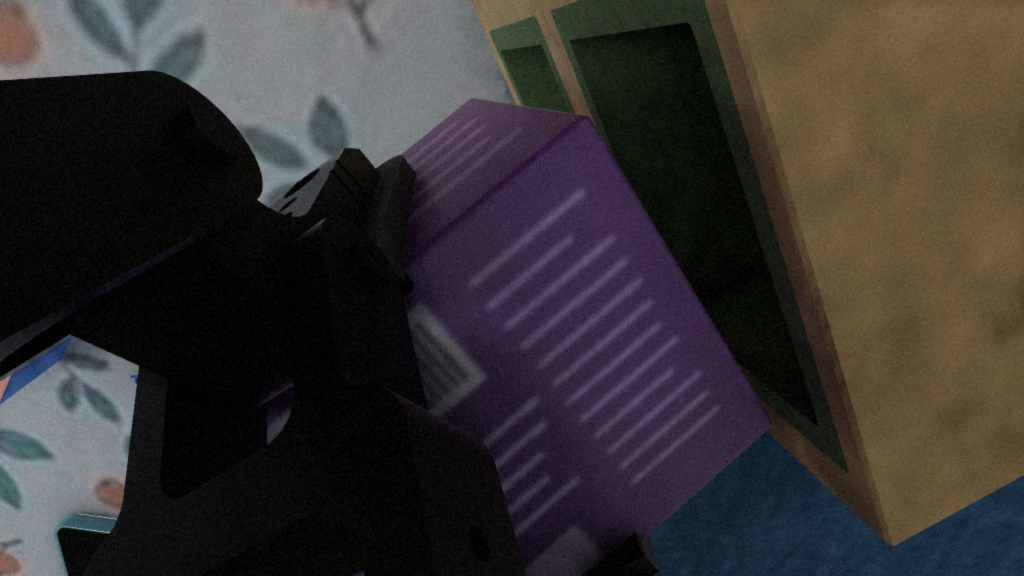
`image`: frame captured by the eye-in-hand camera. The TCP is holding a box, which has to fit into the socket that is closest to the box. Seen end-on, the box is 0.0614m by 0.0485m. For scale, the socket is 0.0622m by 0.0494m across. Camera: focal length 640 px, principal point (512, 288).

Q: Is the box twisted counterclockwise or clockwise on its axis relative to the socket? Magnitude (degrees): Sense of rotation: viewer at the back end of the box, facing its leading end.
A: 4 deg clockwise

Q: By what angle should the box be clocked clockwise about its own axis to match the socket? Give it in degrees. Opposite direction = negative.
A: -4

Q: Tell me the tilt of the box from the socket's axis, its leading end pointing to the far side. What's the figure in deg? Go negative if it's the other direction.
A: 2

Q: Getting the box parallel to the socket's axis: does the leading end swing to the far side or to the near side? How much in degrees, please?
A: 2 deg to the near side

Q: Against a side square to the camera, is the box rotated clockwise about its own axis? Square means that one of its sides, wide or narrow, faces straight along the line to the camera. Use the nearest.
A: Yes

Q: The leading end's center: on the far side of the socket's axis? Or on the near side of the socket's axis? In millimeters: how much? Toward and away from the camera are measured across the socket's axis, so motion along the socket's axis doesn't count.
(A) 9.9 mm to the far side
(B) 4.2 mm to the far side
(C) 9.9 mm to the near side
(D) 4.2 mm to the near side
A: B

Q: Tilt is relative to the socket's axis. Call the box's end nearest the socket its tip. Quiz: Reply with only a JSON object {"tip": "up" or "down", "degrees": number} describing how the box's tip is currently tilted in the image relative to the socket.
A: {"tip": "up", "degrees": 12}
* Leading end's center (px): (614, 248)
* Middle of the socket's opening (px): (681, 214)
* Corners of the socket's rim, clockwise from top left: (568, 40), (689, 21), (819, 429), (676, 313)
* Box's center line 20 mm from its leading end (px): (526, 322)
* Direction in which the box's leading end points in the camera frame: [0.77, -0.64, 0.07]
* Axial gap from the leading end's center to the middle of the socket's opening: 11.8 mm
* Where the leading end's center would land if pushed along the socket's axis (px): (674, 217)
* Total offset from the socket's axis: 4.2 mm
